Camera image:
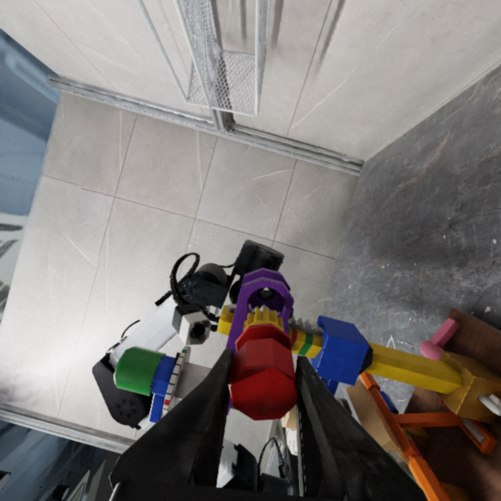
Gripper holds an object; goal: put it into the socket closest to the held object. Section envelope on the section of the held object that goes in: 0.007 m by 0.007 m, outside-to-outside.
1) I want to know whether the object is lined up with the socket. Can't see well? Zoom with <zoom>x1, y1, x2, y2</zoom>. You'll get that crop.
<zoom>210, 270, 310, 370</zoom>
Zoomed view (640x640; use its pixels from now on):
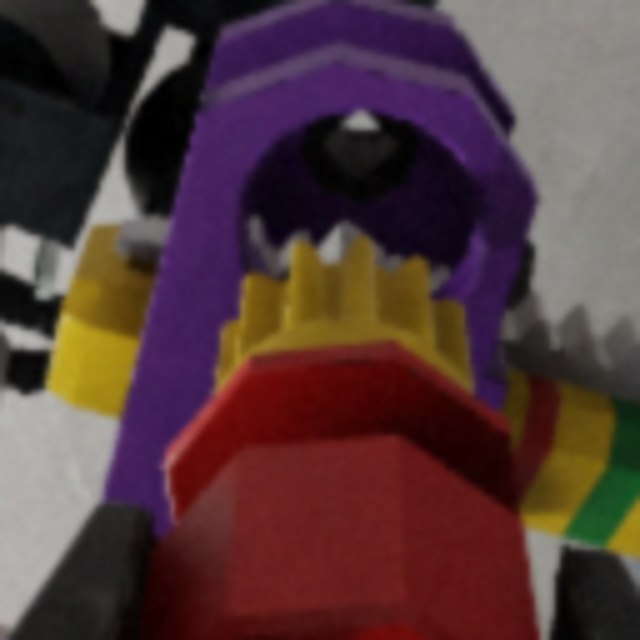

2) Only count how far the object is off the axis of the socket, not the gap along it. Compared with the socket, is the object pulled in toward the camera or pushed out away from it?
Pushed out

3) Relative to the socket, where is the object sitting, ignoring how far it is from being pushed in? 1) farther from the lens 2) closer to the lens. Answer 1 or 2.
1

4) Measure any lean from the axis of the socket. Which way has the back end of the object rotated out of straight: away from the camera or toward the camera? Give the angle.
Away from the camera, 6°

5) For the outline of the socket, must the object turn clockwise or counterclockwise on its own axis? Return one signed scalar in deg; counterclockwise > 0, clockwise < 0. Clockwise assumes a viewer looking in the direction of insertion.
-8

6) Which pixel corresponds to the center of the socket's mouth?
(359, 147)

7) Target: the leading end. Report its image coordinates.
(346, 242)

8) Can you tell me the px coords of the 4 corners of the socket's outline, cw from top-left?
(319, 146), (360, 107), (400, 147), (359, 185)

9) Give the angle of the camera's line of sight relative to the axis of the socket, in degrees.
20°

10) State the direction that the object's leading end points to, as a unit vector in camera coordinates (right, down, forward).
[0.05, -0.28, 0.96]

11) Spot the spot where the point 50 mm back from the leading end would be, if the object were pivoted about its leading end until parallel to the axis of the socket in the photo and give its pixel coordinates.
(347, 456)

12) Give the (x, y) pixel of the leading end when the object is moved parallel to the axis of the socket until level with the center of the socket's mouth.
(346, 177)

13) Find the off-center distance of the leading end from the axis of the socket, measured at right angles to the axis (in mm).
4.7 mm
